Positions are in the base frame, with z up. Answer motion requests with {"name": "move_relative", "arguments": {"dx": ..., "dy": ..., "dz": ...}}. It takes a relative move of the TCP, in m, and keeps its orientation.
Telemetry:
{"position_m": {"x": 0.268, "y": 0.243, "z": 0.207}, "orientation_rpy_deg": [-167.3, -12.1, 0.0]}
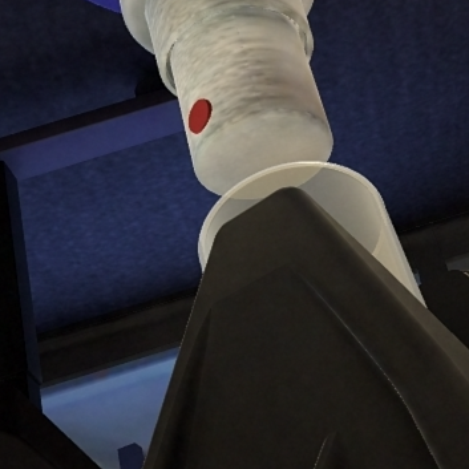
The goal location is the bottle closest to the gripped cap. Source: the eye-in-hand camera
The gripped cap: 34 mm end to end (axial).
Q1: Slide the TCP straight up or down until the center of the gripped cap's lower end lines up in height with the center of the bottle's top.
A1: {"name": "move_relative", "arguments": {"dx": 0.000, "dy": 0.000, "dz": -0.011}}
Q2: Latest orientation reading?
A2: [-167.3, -12.1, 0.0]
